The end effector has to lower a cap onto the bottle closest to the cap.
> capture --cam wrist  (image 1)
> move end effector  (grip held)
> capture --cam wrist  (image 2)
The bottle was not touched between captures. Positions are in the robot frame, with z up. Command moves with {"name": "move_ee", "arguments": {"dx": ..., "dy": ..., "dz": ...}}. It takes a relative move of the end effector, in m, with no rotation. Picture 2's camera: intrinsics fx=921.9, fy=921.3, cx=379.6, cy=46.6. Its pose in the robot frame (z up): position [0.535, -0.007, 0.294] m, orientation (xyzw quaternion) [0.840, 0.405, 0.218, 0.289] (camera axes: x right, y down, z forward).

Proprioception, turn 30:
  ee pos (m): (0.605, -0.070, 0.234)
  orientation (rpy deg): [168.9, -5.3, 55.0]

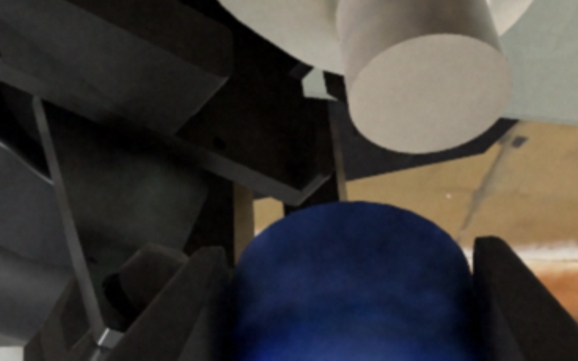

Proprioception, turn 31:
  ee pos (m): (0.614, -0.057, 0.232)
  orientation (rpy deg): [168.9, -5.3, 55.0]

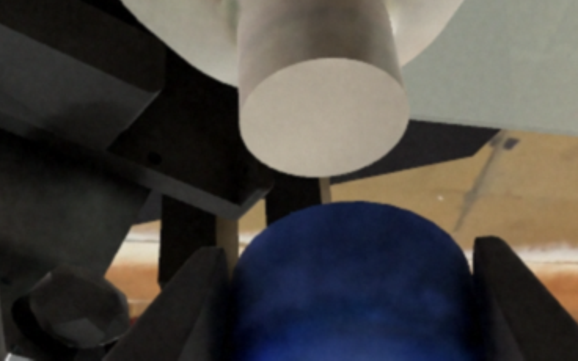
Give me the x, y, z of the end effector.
(0.614, -0.057, 0.232)
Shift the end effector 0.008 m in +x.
{"name": "move_ee", "arguments": {"dx": 0.008, "dy": 0.000, "dz": 0.000}}
